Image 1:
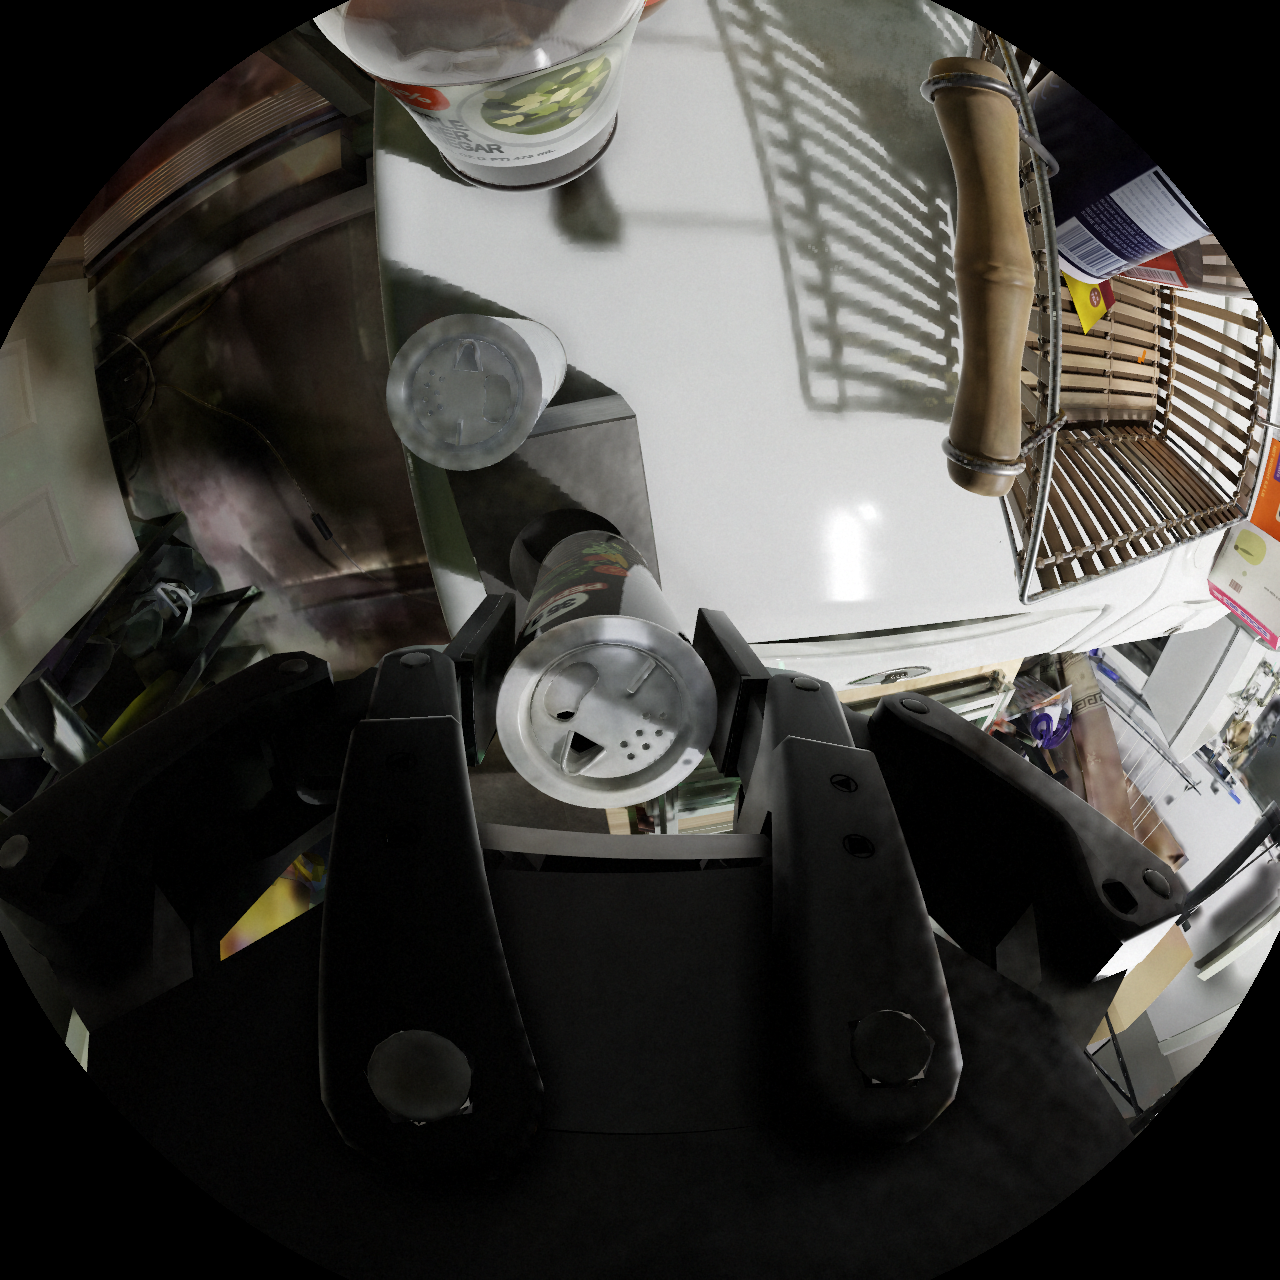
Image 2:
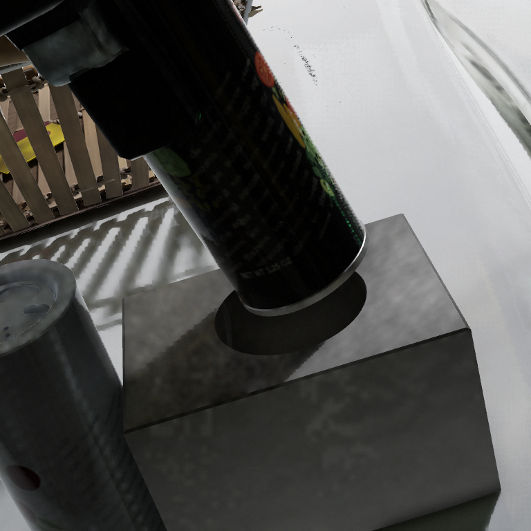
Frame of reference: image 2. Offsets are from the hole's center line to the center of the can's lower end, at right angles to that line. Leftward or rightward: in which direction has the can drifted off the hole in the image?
Rightward
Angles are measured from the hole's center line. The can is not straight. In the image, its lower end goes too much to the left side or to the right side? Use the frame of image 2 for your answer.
right
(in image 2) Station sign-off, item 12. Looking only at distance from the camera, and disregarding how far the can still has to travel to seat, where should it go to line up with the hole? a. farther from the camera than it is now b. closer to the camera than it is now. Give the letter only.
b
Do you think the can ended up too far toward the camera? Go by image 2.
No
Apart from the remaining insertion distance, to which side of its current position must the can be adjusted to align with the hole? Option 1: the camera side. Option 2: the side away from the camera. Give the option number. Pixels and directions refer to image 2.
1
